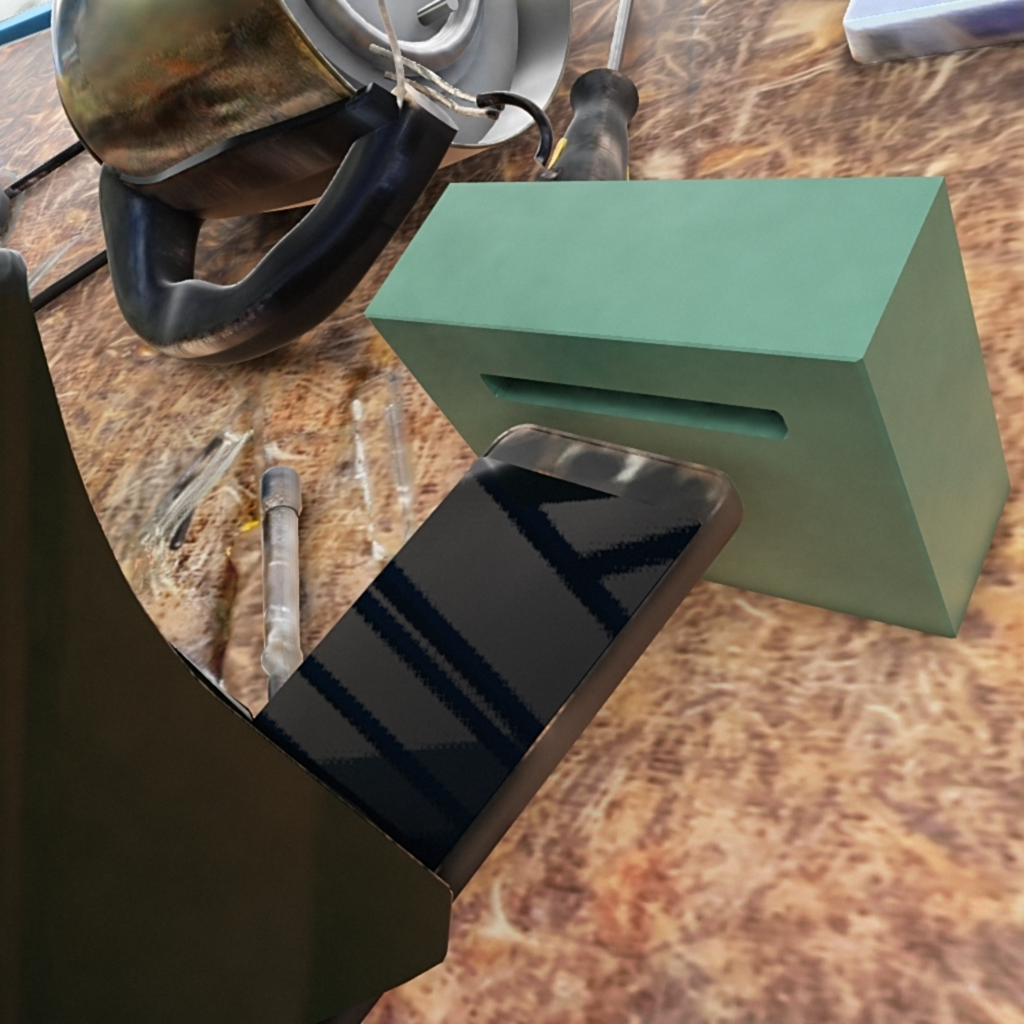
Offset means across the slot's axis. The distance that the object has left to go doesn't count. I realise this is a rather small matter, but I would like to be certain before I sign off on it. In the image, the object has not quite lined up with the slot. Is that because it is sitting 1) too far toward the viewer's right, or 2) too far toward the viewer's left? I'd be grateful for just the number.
1

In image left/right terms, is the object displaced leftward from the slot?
No

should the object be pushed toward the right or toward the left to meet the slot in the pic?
toward the left

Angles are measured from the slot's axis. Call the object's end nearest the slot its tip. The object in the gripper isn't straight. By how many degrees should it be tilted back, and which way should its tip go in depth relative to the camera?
4°, tip away from the camera

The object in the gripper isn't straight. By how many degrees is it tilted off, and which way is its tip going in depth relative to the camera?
4°, tip toward the camera

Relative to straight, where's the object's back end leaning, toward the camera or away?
It's leaning away from the camera.

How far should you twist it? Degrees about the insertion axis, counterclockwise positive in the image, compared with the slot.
-11

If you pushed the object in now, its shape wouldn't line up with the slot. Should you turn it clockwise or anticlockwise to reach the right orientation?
Turn it clockwise.

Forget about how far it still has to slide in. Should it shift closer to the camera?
Yes

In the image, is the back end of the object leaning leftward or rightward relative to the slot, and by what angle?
Leftward, 11°

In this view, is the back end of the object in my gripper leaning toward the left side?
Yes

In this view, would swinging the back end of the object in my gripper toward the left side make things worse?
Yes
